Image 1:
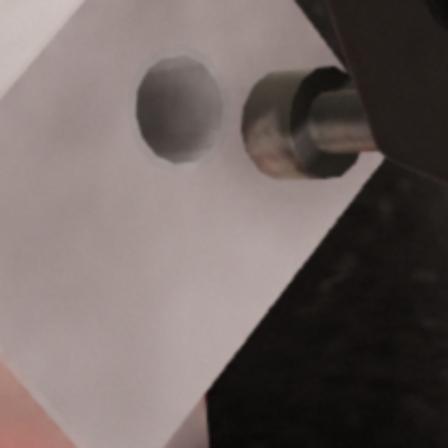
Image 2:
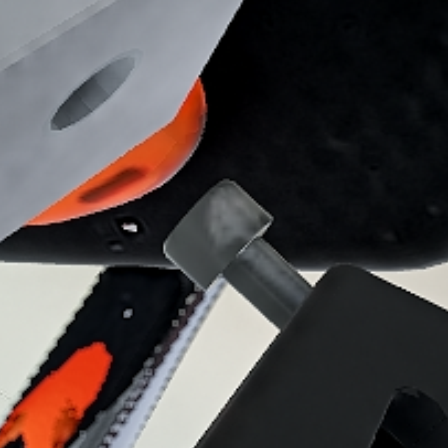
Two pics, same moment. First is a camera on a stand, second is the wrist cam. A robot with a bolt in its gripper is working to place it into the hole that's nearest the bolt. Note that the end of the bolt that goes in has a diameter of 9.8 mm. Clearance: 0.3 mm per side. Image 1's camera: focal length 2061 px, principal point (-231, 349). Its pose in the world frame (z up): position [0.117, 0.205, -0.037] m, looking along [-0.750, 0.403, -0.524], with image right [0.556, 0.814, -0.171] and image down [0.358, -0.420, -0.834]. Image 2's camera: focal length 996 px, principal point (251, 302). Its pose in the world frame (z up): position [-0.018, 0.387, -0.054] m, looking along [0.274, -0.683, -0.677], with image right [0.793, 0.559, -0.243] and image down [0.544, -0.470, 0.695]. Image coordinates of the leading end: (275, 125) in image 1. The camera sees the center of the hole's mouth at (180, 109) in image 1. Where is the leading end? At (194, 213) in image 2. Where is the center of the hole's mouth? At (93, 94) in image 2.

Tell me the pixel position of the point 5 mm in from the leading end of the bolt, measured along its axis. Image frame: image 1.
(319, 123)

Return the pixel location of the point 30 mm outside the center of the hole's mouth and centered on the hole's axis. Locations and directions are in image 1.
(412, 79)

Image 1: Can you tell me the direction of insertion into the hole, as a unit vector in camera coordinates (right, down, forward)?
[-0.45, -0.02, 0.89]

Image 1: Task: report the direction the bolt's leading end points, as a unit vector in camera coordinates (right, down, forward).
[-0.56, -0.05, 0.83]

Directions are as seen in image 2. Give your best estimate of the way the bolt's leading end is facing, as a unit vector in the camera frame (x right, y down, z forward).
[-0.73, -0.68, 0.01]

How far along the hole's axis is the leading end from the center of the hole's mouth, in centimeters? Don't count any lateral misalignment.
1.4 cm

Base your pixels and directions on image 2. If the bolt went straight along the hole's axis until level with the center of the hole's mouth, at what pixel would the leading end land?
(97, 99)

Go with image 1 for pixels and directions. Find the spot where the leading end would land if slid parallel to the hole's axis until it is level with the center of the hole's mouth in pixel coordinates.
(172, 137)

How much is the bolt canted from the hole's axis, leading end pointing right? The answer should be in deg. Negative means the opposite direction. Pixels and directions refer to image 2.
-7

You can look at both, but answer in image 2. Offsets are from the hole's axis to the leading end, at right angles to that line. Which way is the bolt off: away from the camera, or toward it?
away
